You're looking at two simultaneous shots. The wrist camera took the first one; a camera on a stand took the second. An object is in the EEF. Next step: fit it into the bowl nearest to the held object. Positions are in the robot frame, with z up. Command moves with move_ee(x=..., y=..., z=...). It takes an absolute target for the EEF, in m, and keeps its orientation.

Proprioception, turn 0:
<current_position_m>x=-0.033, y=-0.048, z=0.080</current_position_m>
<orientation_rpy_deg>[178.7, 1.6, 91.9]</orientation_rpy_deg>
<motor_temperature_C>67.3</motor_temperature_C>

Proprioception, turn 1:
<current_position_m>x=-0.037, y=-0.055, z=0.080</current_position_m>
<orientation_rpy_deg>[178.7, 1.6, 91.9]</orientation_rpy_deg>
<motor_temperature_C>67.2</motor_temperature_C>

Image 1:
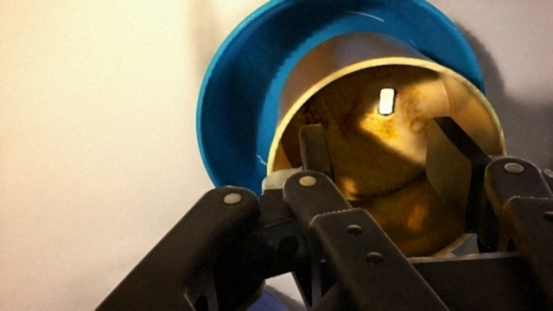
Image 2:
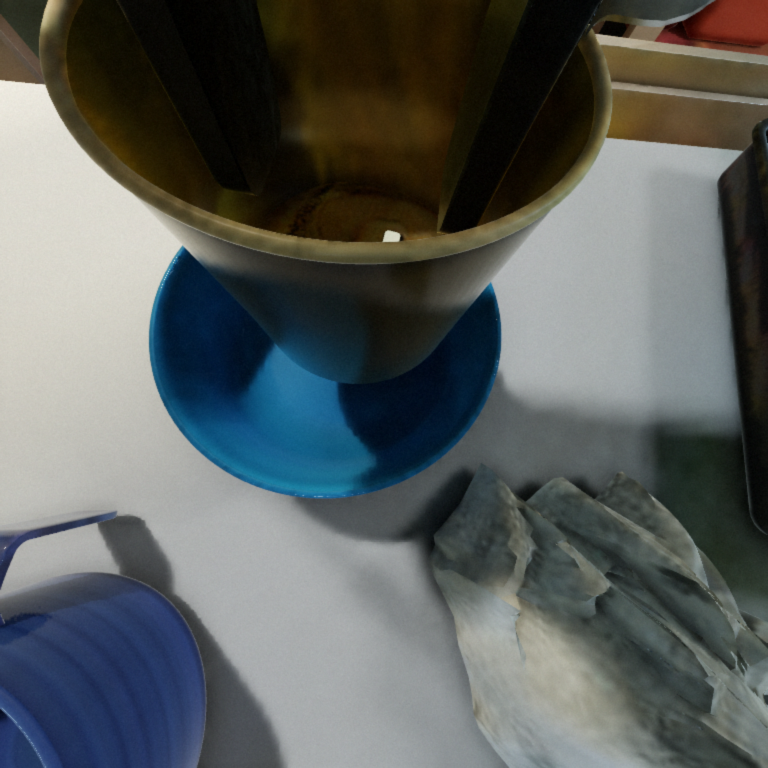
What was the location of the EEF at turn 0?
x=-0.033, y=-0.048, z=0.080
